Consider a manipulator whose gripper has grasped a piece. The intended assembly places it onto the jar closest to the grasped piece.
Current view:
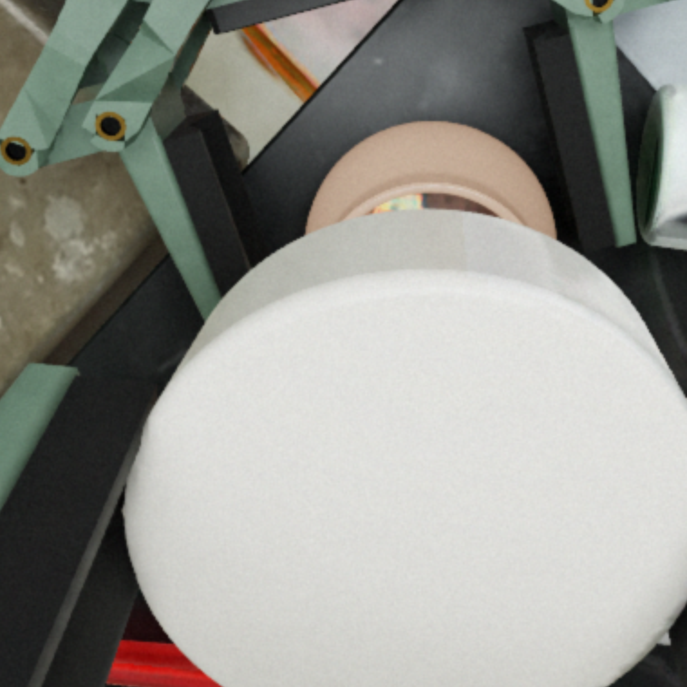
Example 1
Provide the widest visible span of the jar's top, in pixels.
234 px
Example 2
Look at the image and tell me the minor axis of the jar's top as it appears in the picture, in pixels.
220 px
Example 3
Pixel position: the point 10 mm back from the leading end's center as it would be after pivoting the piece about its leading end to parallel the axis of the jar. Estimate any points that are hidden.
(426,474)
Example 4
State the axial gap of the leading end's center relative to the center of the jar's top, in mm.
83 mm
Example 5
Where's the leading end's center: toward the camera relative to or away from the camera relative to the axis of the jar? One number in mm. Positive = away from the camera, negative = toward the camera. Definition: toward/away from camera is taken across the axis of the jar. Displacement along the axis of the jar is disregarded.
-14
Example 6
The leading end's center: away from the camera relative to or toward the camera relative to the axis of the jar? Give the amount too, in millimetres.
toward, 14 mm
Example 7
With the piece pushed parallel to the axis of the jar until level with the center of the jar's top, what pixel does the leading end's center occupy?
(430,233)
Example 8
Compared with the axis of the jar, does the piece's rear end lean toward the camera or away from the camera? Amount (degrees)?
away, 9°
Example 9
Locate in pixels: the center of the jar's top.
(431,296)
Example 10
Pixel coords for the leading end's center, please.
(427,428)
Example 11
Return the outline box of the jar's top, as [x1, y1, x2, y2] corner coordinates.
[315, 183, 546, 403]
